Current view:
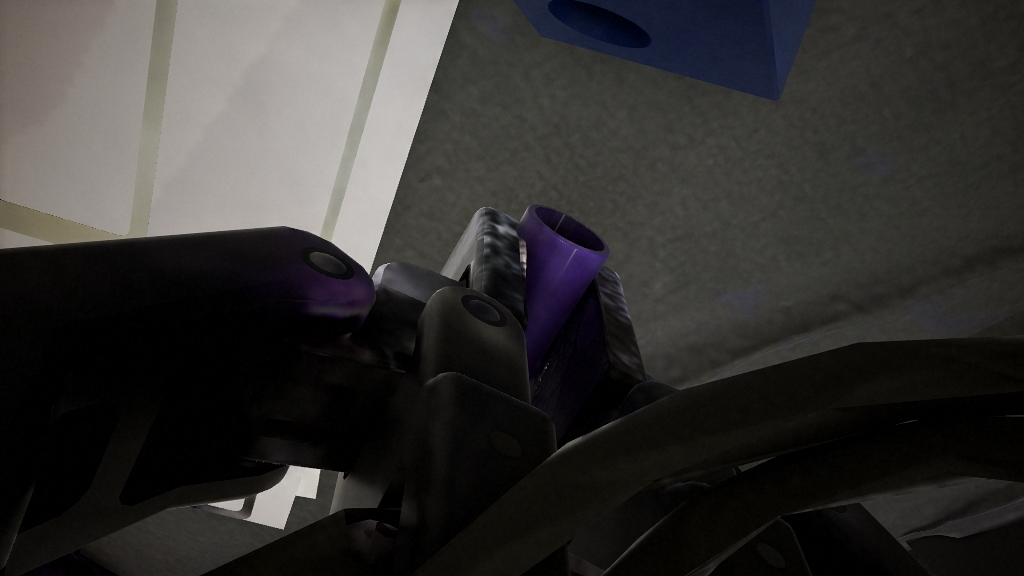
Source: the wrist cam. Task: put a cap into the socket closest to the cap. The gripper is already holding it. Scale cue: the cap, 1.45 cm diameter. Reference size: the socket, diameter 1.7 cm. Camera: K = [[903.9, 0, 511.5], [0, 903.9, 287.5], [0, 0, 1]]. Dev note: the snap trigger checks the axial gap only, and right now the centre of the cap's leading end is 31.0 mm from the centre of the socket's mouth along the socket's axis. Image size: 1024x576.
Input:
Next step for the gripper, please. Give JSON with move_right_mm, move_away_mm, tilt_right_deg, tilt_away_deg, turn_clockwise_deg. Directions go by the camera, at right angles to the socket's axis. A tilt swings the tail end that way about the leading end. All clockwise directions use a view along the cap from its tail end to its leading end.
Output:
{"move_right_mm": -6.8, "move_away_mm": 1.5, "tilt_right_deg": 9, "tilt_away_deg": -19, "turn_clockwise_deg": 0}

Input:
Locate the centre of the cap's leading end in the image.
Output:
x=570, y=228

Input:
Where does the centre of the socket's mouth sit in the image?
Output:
x=599, y=24

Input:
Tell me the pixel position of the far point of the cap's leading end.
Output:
x=575, y=218

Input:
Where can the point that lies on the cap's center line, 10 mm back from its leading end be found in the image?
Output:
x=538, y=281

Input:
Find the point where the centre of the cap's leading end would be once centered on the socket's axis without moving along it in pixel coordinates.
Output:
x=528, y=213

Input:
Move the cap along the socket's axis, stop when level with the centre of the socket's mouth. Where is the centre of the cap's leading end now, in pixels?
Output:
x=641, y=37
